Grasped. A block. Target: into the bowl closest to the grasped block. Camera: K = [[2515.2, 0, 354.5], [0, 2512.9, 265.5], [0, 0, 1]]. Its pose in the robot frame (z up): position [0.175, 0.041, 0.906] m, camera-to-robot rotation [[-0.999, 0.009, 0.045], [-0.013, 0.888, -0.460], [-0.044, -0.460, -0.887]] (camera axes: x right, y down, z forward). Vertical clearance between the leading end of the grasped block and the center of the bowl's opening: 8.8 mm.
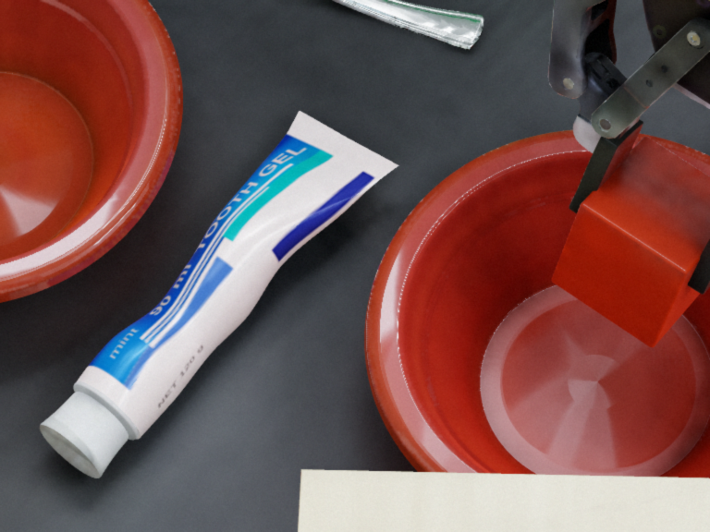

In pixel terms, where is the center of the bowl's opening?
(601, 327)
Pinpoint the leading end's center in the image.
(632, 279)
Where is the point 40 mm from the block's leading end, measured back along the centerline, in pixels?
(661, 212)
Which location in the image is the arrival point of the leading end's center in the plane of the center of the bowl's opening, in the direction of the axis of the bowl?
(631, 290)
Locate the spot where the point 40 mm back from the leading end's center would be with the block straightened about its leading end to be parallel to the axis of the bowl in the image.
(638, 229)
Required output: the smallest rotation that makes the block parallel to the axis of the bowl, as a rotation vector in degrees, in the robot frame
[-12, 13, 0]
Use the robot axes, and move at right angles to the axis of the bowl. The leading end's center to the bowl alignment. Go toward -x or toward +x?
+x
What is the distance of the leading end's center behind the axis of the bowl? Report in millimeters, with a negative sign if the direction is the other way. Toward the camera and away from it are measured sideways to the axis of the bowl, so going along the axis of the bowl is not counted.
17
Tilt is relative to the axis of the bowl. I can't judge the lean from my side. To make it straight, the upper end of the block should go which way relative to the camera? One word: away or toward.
toward
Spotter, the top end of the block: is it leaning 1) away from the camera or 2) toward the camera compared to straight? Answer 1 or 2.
1
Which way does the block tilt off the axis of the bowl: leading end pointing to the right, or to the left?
Left
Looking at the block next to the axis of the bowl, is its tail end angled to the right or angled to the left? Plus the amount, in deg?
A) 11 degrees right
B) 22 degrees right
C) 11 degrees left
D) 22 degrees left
A
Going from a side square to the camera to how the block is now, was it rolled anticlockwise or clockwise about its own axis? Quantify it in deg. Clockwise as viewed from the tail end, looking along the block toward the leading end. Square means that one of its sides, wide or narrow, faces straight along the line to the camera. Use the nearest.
Clockwise, 14 degrees
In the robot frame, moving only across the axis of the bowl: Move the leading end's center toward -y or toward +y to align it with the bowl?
+y
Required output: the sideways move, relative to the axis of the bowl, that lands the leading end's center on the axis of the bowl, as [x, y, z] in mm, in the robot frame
[11.9, 15.6, 0.0]
